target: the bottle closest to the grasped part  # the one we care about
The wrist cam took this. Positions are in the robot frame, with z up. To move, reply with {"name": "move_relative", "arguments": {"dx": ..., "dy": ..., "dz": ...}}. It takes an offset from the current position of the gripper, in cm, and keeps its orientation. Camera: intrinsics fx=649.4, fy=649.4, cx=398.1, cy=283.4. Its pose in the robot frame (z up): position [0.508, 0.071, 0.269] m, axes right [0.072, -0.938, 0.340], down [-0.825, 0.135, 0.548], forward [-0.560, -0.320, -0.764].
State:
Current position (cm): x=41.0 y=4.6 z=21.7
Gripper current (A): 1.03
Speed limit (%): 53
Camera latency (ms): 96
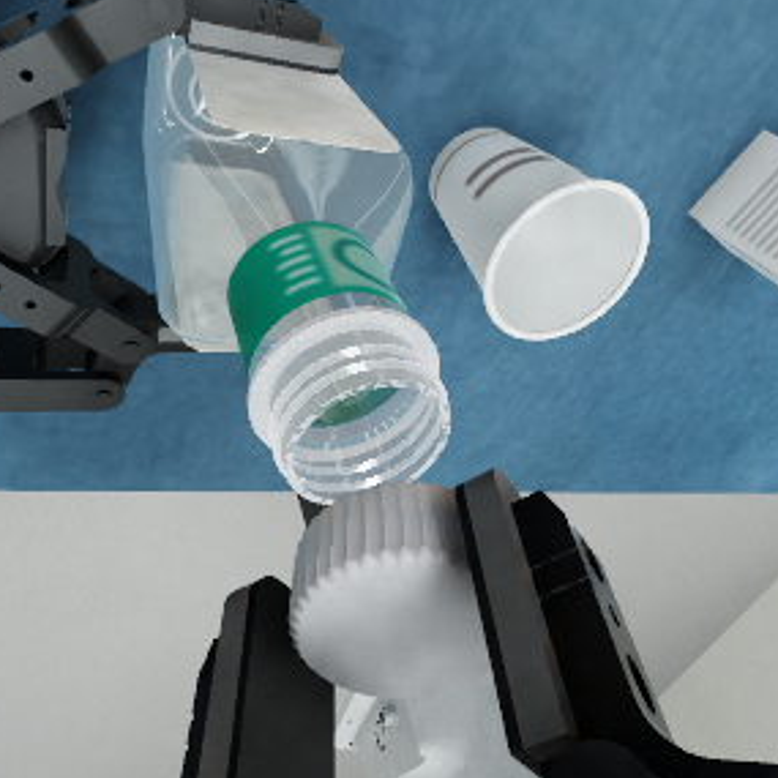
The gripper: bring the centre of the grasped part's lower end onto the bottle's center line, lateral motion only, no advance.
{"name": "move_relative", "arguments": {"dx": 1.5, "dy": 0.2, "dz": 0.0}}
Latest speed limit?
53%
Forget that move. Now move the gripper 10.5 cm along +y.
{"name": "move_relative", "arguments": {"dx": 0.0, "dy": 10.5, "dz": 0.0}}
